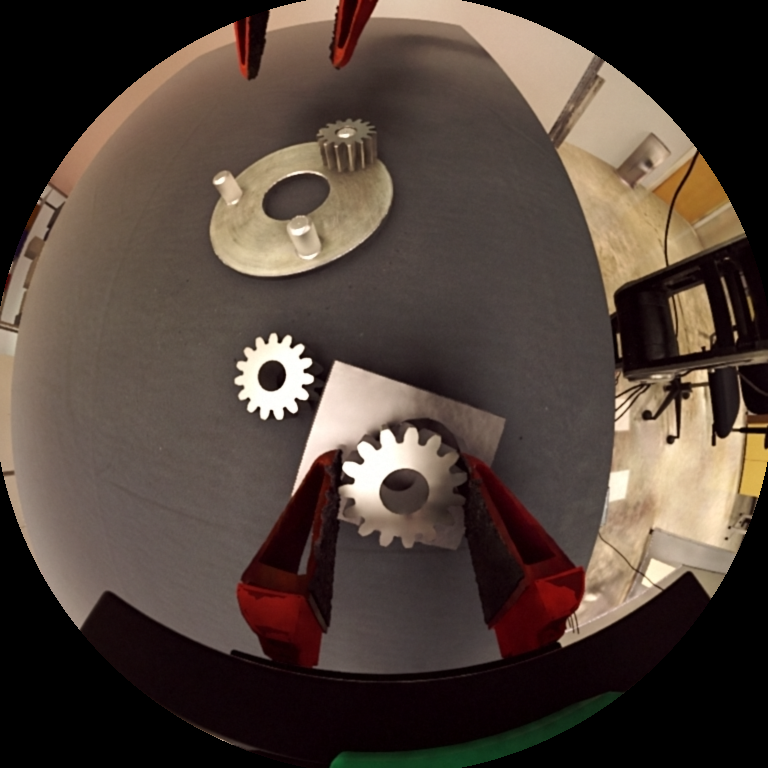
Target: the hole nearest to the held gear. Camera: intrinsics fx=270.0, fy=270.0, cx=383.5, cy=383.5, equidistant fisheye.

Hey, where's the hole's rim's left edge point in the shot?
(369, 469)
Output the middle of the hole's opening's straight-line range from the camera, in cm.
11.5 cm
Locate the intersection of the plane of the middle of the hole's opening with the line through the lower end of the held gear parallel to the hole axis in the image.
(398, 472)
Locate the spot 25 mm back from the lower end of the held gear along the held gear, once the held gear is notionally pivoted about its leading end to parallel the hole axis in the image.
(404, 492)
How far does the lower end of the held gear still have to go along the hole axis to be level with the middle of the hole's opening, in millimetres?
2.5 mm
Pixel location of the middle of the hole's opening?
(421, 468)
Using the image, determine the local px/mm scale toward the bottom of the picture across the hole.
2.3
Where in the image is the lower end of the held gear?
(398, 473)
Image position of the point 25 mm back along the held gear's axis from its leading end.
(404, 491)
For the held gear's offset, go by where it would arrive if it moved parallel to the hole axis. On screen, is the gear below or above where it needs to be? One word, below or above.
below
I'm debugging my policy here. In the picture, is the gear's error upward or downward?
Downward
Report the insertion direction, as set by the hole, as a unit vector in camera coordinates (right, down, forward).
[-0.01, 0.08, 1.00]
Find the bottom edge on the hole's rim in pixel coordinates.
(420, 516)
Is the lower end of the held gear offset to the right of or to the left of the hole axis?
left
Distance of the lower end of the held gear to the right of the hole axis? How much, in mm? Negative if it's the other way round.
-9.8
